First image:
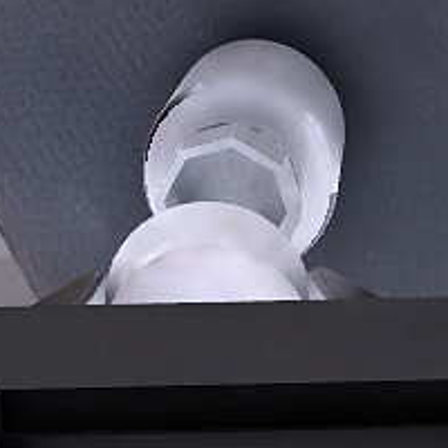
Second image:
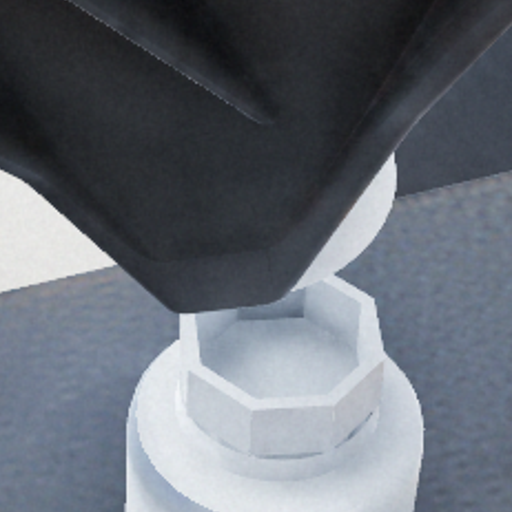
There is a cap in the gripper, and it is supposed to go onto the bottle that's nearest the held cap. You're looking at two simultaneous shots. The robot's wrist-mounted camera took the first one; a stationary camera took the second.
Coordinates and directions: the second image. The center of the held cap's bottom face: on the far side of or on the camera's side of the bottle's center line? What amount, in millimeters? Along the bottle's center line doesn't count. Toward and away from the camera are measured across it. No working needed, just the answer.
0 mm
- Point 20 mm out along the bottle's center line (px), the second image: [289, 196]

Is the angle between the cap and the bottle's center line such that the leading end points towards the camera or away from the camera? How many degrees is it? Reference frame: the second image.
Away, 8°

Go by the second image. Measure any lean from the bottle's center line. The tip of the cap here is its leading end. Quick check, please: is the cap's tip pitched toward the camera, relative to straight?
No

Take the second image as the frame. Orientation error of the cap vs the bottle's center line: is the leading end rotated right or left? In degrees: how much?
Right, 9°

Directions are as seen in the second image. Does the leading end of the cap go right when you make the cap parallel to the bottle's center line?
No
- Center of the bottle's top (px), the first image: [226, 210]
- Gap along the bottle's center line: 19 mm
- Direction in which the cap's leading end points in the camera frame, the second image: [0.16, 0.56, 0.81]
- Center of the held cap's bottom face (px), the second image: [258, 196]
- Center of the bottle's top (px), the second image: [281, 333]
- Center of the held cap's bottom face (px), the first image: [207, 291]
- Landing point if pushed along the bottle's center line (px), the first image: [226, 231]
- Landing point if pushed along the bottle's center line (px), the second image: [252, 329]
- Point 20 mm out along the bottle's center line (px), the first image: [206, 270]
